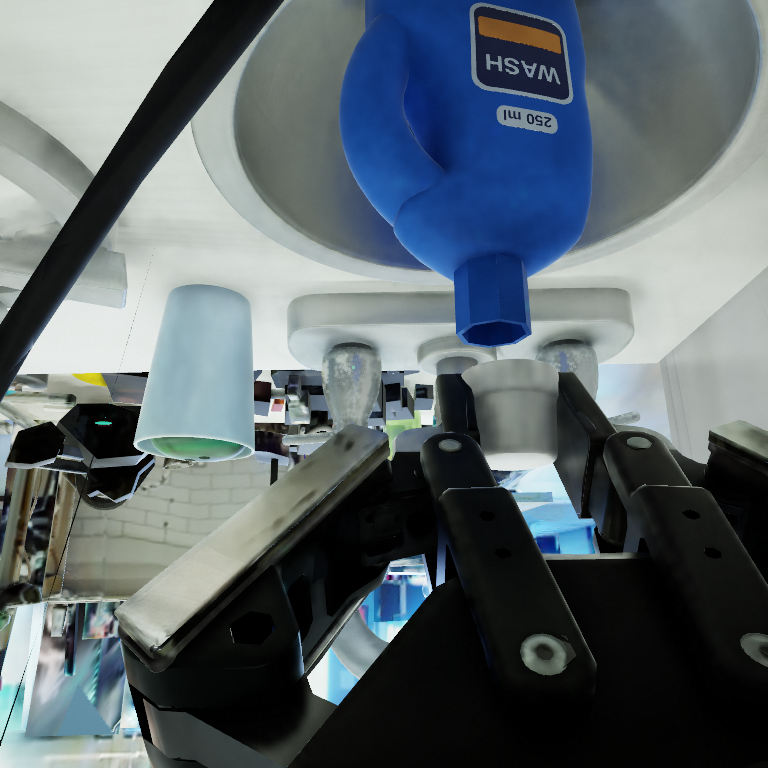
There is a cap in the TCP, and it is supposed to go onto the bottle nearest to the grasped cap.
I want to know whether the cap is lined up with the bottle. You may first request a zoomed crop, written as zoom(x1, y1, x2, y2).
zoom(390, 300, 640, 550)
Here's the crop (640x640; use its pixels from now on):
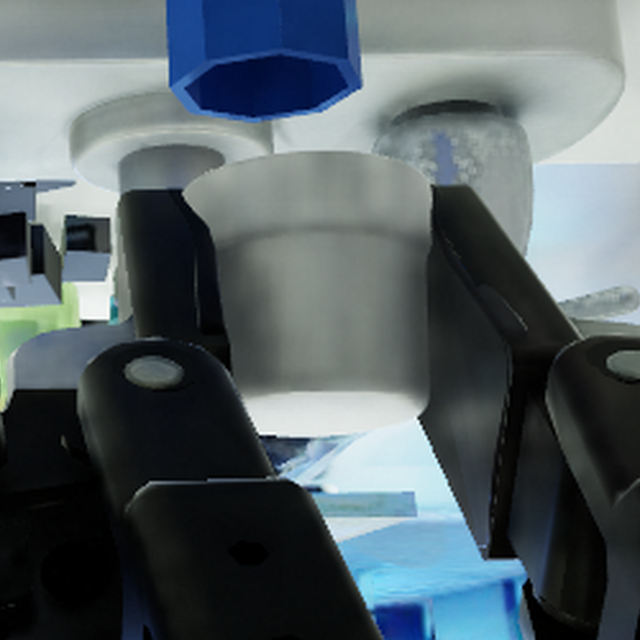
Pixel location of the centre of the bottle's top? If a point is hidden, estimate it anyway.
(265, 88)
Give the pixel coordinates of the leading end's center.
(302, 195)
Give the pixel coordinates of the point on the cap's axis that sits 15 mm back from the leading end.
(312, 336)
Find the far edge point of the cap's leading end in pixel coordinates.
(304, 236)
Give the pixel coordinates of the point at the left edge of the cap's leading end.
(178, 203)
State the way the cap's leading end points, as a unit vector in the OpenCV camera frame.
[0.00, -0.94, 0.34]
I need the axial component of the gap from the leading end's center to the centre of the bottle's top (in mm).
12.1 mm
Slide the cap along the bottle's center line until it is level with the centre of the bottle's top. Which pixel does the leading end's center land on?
(294, 86)
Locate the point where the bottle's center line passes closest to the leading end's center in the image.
(273, 197)
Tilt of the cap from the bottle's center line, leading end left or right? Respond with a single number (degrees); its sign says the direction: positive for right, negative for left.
0.3
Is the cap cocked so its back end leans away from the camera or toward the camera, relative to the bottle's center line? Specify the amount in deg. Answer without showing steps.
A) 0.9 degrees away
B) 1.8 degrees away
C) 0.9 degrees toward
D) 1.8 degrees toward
D
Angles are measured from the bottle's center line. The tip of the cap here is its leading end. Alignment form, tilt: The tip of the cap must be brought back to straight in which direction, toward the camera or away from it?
The tip must be brought back 1.8° toward the camera.
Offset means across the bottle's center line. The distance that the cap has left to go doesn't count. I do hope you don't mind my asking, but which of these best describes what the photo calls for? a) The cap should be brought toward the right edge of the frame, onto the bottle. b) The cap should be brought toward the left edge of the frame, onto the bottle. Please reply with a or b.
b
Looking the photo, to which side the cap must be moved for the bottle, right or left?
Left
